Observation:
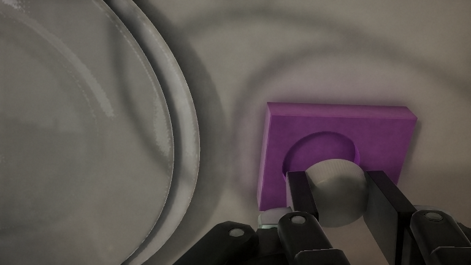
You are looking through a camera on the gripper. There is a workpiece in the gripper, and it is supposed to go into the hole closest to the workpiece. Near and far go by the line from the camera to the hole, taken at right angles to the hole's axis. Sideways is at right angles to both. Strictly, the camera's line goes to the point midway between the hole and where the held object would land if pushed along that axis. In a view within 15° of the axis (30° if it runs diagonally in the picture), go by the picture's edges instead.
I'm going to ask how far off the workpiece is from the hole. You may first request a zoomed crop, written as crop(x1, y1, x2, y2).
crop(250, 80, 390, 220)
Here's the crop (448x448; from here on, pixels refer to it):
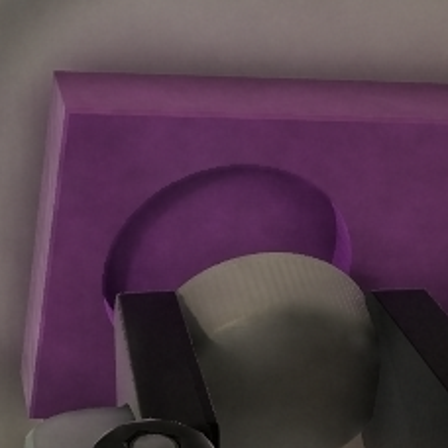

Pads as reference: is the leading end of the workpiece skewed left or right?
left

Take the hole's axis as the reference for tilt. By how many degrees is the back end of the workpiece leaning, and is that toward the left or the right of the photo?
3°, toward the left.

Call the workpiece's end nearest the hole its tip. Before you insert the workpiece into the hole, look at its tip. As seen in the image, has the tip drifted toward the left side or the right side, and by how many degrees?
The right side, 3 degrees

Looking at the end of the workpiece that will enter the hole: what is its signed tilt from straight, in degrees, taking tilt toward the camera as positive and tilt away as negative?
3°

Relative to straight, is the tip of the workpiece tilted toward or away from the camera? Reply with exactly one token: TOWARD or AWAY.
TOWARD

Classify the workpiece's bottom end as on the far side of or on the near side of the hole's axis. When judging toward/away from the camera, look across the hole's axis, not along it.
far side

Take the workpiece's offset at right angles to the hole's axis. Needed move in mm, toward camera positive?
2 mm

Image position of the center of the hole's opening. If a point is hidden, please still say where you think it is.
(227, 274)

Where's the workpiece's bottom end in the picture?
(258, 342)

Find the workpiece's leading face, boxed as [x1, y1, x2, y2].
[145, 251, 371, 425]

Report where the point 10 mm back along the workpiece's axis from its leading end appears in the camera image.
(277, 395)

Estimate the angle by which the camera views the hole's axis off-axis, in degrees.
37°

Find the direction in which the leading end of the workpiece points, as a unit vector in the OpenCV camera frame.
[-0.04, -0.53, 0.84]

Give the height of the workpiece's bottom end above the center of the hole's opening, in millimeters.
13 mm

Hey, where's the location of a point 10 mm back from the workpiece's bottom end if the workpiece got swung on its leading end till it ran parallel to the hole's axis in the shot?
(279, 391)

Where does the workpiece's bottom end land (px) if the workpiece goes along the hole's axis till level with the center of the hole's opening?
(232, 284)
